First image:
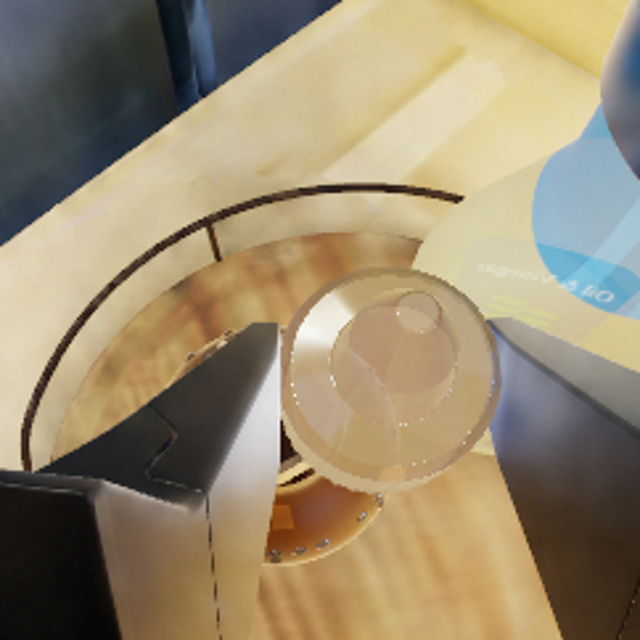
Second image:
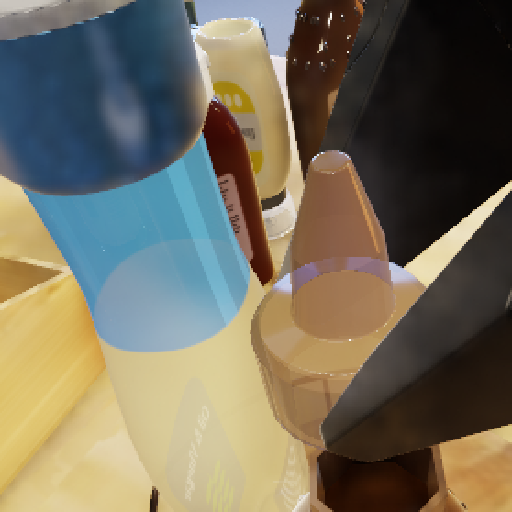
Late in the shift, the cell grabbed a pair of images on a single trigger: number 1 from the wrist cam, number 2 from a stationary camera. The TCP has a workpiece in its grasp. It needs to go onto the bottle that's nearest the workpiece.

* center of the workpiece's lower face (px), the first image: (379, 395)
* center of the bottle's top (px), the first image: (265, 397)
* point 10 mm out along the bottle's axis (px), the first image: (262, 382)
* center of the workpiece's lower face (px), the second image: (349, 385)
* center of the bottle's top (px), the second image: (375, 473)
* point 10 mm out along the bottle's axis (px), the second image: (374, 440)
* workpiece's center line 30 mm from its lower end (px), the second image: (336, 231)
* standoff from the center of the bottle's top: 4 mm
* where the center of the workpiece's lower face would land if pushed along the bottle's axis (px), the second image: (351, 399)
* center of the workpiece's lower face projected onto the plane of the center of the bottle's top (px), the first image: (377, 400)
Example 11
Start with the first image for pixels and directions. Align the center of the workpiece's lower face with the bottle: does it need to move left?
yes
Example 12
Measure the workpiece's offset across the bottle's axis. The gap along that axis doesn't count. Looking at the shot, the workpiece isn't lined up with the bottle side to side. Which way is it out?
Right
